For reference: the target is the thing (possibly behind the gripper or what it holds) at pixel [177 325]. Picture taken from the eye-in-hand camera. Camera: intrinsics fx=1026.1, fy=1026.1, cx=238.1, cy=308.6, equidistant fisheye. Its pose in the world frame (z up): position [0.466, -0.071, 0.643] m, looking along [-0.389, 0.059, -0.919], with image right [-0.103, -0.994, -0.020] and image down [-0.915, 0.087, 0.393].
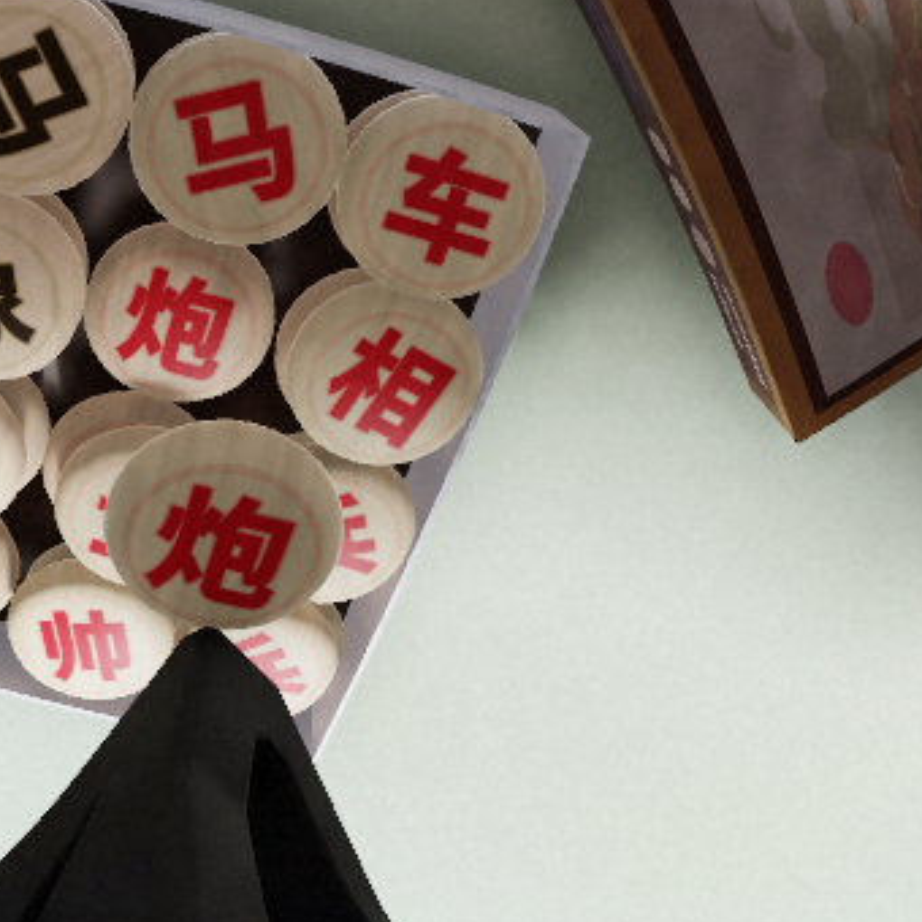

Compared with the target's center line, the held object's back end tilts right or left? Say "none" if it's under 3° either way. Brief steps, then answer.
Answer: Leading end at (224, 508)
10 mm back along its center line: (221, 561)
If it were straight, that would be at (221, 561)
The difference has a component of 0.1 px right
At about 9.37 px/mm, that's 0.1 / 9.37 = 0.0 mm
Its back end leans asin(0.0 / 10) = 0° that way
=> none
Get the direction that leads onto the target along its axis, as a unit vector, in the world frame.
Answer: [0.00, 0.00, -1.00]
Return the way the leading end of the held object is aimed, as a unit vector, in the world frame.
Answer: [0.00, 0.00, -1.00]
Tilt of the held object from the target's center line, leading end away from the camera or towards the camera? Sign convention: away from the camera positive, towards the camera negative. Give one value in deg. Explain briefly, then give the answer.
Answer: Leading end at (224, 508)
10 mm back along its center line: (221, 561)
If it were straight, that would be at (221, 561)
The difference has a component of 0.1 px towards the camera
At about 7.4 px/mm, that's 0.1 / 7.4 = 0.0 mm
Its back end leans asin(0.0 / 10) = 0° that way
=> 0
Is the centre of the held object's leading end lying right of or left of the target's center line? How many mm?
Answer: right, 8.5 mm
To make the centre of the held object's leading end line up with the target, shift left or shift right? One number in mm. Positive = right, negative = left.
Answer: -8.5
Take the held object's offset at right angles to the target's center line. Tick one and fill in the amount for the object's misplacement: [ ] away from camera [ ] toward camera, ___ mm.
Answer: Away from camera, 8.9 mm
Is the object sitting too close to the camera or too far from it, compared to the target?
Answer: Too far
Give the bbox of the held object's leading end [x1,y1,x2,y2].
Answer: [115, 413, 333, 593]
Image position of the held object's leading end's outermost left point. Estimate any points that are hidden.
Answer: (115, 496)
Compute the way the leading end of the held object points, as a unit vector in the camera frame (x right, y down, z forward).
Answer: [0.02, -0.39, 0.92]
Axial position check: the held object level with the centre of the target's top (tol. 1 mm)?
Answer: no
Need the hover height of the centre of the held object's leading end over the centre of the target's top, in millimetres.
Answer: 29.6 mm
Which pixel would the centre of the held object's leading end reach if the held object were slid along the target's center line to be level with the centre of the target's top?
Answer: (231, 389)
